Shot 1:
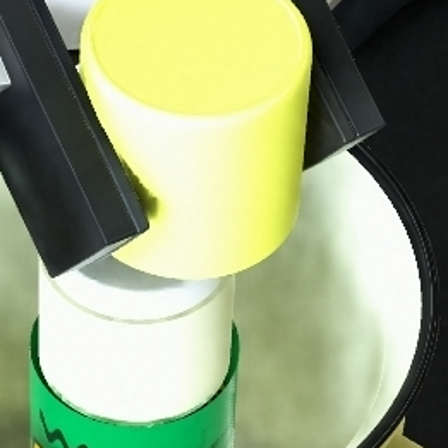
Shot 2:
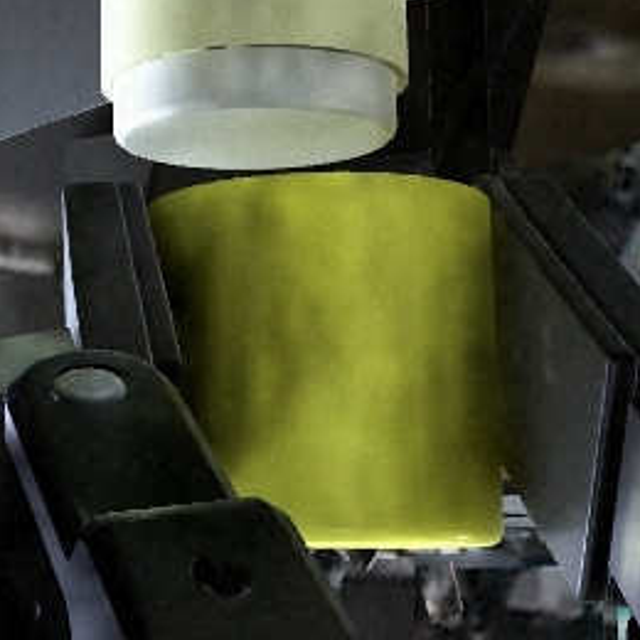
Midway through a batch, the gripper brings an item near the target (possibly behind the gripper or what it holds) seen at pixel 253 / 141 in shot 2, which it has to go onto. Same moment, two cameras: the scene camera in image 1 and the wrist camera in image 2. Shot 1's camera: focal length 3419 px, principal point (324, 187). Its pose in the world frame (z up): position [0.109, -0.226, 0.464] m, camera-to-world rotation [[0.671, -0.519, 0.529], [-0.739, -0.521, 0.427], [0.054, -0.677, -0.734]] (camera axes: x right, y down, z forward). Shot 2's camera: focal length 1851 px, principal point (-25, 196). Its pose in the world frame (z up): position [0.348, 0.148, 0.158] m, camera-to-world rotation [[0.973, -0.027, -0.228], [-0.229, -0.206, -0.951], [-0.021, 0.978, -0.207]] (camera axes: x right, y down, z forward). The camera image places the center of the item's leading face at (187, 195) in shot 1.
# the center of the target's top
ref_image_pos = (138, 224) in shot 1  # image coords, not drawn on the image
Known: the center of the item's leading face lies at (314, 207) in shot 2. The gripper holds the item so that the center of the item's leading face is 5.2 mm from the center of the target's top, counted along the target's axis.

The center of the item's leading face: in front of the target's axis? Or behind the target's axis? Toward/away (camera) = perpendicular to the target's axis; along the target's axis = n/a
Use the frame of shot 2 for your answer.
Behind
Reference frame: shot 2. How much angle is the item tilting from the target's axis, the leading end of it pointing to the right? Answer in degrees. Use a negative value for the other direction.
-1
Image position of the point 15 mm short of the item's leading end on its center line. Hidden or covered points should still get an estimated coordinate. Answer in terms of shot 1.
(192, 118)
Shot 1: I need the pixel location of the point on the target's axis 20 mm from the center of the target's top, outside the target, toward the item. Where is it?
(140, 122)
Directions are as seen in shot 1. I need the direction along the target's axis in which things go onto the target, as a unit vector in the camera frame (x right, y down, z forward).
[-0.05, 0.68, 0.73]
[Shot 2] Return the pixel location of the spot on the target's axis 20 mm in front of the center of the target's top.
(256, 366)
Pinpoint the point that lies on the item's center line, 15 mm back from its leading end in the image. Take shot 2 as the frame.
(319, 374)
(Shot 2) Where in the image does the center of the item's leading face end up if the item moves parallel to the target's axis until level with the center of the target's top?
(313, 150)
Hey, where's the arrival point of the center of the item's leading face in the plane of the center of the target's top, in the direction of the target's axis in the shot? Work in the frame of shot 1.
(186, 221)
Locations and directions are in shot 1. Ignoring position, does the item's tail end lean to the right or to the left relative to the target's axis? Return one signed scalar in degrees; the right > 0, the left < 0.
1
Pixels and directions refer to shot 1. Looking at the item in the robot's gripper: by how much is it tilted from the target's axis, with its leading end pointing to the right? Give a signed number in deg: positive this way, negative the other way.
-1
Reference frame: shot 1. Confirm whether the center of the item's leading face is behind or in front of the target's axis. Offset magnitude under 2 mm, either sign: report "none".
none
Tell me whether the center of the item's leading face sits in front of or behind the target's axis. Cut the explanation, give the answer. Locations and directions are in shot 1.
Behind
